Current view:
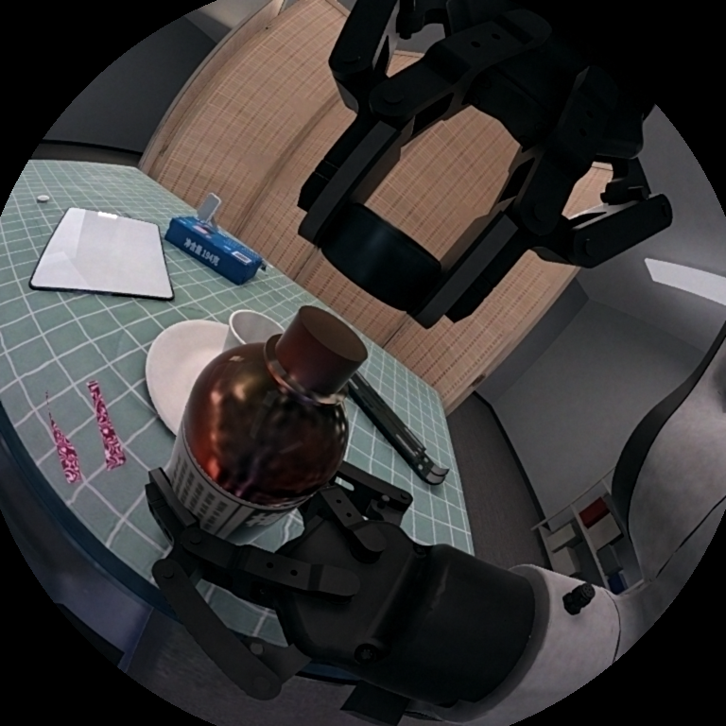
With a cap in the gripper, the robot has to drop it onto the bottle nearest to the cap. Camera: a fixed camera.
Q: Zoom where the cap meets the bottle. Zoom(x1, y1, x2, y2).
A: zoom(220, 210, 430, 420)
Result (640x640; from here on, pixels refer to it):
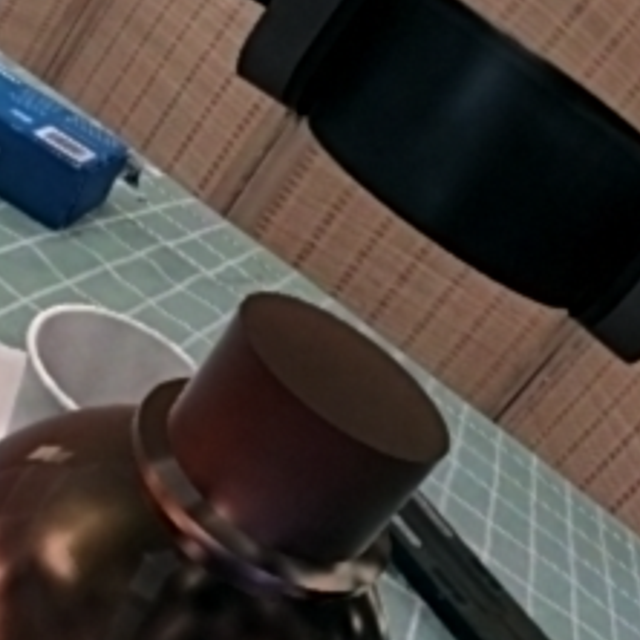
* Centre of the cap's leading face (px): (444, 205)
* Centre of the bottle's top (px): (349, 371)
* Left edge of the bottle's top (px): (247, 294)
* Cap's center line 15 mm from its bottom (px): (541, 79)
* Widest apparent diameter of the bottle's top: 257 px
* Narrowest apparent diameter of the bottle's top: 93 px
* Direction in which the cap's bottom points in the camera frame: [-0.58, 0.69, 0.43]
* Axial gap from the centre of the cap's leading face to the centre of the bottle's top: 1.81 cm
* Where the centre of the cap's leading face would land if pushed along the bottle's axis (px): (333, 349)
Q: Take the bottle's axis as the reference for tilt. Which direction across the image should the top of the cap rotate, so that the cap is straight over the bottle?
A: Right
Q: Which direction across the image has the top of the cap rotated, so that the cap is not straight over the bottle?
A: Left
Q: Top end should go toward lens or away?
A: away
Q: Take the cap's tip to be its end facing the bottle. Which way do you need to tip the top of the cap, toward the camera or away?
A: away
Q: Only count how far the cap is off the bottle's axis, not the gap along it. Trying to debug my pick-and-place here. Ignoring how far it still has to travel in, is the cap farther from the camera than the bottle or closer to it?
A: Farther
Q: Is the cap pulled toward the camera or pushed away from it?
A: pushed
